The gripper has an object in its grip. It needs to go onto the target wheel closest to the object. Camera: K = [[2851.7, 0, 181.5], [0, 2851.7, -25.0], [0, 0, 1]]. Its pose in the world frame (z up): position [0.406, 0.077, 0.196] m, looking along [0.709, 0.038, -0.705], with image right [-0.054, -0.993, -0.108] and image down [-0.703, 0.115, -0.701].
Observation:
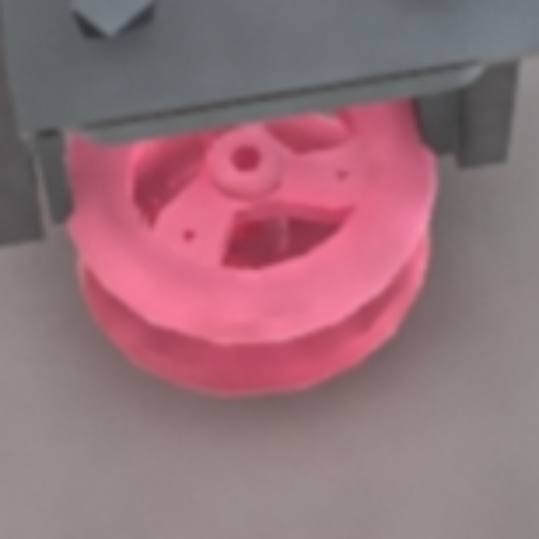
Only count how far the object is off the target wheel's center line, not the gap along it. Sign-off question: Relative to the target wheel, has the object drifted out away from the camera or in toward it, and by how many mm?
In toward the camera, 5 mm

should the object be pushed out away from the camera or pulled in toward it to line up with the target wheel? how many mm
pushed out away from the camera, 5 mm

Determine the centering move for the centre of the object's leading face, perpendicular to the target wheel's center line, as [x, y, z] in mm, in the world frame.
[5.1, 0.6, 0.0]

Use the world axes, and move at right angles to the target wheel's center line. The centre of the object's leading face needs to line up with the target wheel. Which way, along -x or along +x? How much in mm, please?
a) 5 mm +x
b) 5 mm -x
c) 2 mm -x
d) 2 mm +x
a

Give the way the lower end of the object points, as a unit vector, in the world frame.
[0.13, 0.02, -0.99]

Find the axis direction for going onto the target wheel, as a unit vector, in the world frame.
[0.00, 0.00, -1.00]

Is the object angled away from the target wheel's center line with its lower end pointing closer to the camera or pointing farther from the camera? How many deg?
8 degrees farther

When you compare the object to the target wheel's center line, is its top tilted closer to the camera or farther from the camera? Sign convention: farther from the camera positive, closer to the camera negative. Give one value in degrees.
-8

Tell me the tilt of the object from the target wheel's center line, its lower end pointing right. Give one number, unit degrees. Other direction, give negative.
-1

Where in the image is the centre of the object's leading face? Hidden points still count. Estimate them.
[250, 192]

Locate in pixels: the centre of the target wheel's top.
[249, 228]

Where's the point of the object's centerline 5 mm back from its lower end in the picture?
[246, 158]

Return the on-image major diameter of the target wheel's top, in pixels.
343

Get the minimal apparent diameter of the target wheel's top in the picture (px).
263

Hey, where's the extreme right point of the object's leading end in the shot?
[430, 168]

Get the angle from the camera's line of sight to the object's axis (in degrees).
33

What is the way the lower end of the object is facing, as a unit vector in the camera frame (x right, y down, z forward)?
[0.08, 0.60, 0.79]

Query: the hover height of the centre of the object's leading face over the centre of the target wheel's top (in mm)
11

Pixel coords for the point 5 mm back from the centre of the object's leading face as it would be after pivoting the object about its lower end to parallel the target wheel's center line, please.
[244, 152]

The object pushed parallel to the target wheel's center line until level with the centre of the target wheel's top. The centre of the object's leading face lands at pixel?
[261, 273]
